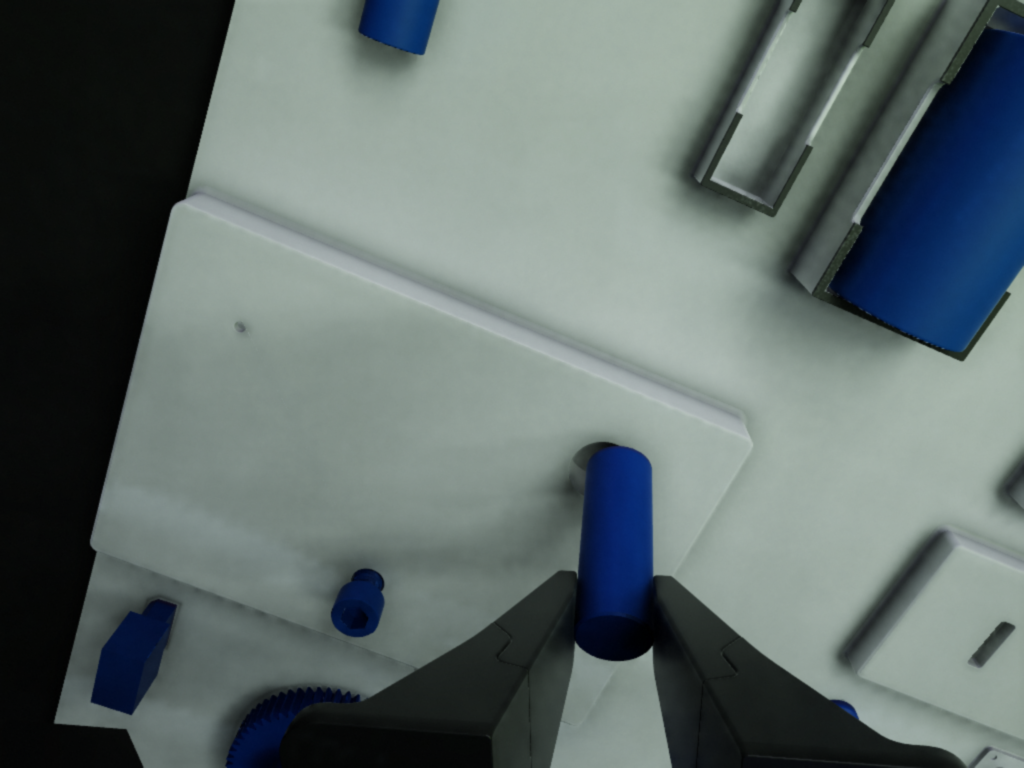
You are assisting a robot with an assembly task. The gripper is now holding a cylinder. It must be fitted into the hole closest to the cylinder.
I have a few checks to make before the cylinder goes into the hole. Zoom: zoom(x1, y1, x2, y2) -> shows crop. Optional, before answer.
zoom(430, 360, 780, 710)
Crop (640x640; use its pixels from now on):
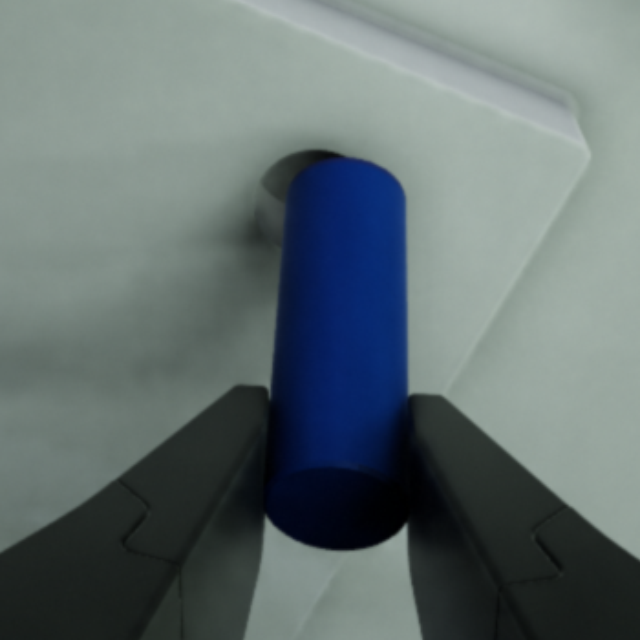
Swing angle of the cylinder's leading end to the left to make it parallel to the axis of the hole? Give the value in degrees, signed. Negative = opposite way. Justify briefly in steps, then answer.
Leading end at [345, 199]
30 mm back along its center line: [339, 372]
If it were straight, that would be at [361, 325]
The difference has a component of 26.2 px to the left
At about 8.53 px/mm, that's 26.2 / 8.53 = 3.1 mm
Its rear end leans asin(3.1 / 30) = 6° that way, so its leading end points to the right
Answer: 6
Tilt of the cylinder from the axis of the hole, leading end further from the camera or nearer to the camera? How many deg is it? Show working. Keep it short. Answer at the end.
If it were straight, the cylinder would be seen about 29° from end-on
It's seen about 43° from end-on
Its rear end leans 43 - 29 = 14° further from the camera, so its leading end points nearer to the camera
Answer: 14 degrees nearer
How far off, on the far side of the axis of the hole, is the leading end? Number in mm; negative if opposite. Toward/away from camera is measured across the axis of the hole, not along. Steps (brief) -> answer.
Leading end at [345, 199], hole at [314, 204]
Gap along the axis ≈ 4.6 mm
Pushed straight in, it lands at [343, 182]
Its miss has a component of 19.0 px nearer to the camera
Scale that way ≈ 6.35 px/mm
Offset = 19.0 / 6.35 = 3.0 mm
Answer: -3.0
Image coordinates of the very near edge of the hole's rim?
[308, 150]
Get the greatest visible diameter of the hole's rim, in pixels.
122
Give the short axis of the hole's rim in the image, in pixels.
105
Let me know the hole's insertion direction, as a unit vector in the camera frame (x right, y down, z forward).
[0.06, -0.39, 0.92]
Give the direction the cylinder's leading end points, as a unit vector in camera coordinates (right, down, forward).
[0.13, -0.61, 0.78]
